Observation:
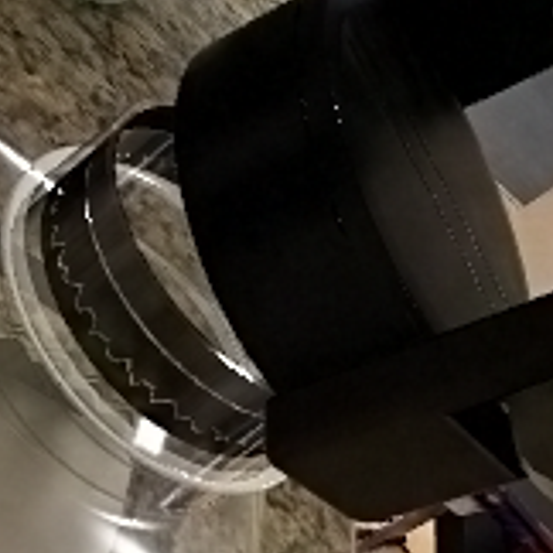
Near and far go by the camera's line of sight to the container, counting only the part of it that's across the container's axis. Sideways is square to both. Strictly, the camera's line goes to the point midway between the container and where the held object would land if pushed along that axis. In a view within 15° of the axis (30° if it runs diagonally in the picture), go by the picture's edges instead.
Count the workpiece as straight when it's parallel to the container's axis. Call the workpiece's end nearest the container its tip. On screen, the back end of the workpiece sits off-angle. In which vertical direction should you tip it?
Up
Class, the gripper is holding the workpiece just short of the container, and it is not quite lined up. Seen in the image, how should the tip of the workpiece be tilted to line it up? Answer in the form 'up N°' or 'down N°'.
down 14°
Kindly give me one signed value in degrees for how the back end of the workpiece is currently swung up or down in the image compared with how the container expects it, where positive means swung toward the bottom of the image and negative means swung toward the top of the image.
+14°
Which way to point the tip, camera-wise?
Away from the camera.
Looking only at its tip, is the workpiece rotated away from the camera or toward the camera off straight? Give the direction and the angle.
Toward the camera, 2°
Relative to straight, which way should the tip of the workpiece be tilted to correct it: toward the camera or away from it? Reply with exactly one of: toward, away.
away
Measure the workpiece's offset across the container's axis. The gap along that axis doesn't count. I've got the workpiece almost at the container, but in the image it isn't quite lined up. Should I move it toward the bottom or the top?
top
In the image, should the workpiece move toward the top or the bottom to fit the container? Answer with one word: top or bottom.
top
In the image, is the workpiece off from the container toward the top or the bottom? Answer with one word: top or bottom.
bottom
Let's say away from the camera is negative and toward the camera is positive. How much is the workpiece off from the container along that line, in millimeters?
+2.5 mm
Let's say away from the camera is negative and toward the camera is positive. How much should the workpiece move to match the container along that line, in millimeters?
-2.5 mm
